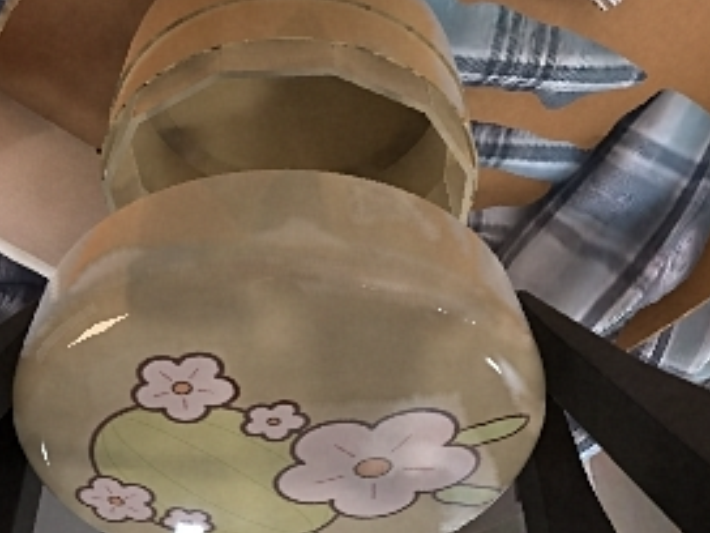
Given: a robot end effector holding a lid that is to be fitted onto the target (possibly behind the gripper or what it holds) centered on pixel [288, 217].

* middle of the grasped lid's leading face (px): [278, 374]
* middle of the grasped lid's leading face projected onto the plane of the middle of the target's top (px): [282, 220]
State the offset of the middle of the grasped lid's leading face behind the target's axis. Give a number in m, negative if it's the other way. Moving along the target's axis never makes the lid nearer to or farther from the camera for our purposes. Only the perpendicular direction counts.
0.0007
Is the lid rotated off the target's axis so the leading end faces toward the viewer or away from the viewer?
away
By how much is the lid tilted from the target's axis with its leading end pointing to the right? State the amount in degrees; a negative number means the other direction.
-1
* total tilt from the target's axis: 14°
